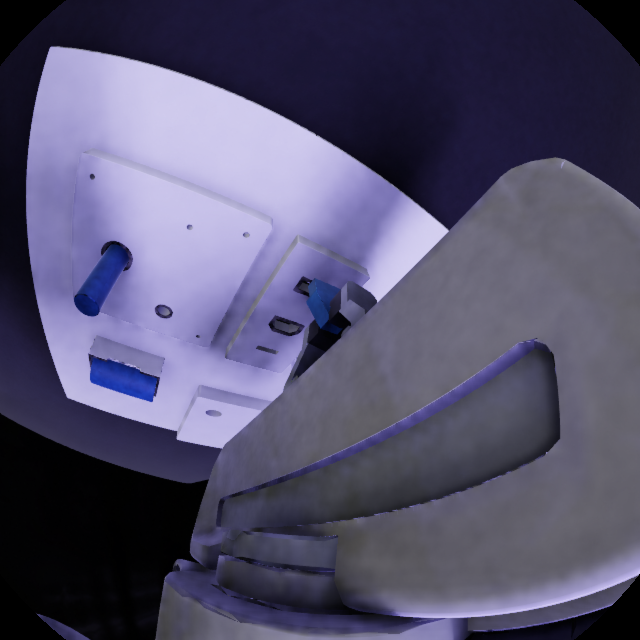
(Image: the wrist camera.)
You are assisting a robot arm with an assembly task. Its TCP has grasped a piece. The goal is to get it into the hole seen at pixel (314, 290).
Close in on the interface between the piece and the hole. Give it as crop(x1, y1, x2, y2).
crop(250, 210, 400, 360)
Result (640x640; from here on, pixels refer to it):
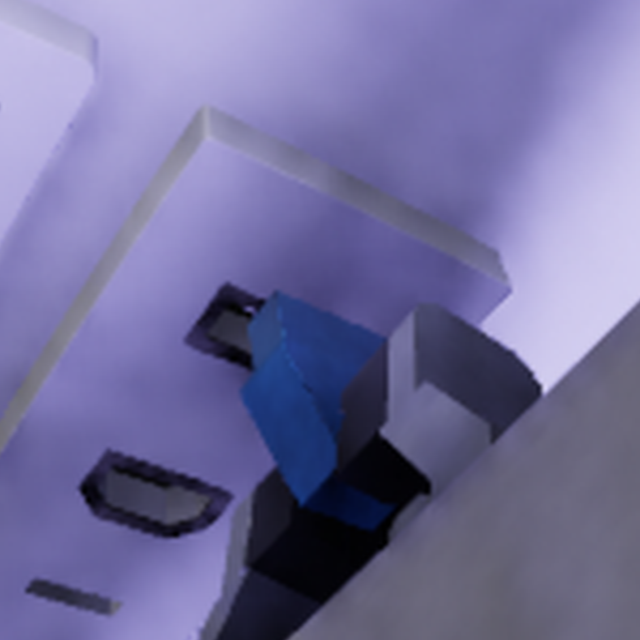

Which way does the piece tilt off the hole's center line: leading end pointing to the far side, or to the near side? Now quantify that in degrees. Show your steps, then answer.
If it were straight, the piece would be seen about 41° from end-on
It's seen about 42° from end-on
Its back end leans 42 - 41 = 1° to the far side, so its leading end points to the near side
So: 1° to the near side

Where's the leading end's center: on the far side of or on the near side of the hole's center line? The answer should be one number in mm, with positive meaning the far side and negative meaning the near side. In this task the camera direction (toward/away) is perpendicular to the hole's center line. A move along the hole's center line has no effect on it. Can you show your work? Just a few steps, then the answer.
Leading end at (324, 334), hole at (276, 343)
Gap along the axis ≈ 14.7 mm
Pushed straight in, it lands at (310, 262)
Its miss has a component of 74.2 px to the near side
Scale that way ≈ 5.58 px/mm
Offset = 74.2 / 5.58 = 13.3 mm
So: -13.3

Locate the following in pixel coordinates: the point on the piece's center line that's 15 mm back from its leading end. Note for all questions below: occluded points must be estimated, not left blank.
(342, 419)

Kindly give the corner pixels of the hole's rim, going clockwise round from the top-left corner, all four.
(231, 300), (348, 350), (319, 384), (203, 337)

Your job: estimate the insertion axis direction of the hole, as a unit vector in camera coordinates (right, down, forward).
[-0.11, -0.73, 0.67]

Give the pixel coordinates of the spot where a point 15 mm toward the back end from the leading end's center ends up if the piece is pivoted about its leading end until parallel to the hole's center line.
(340, 418)
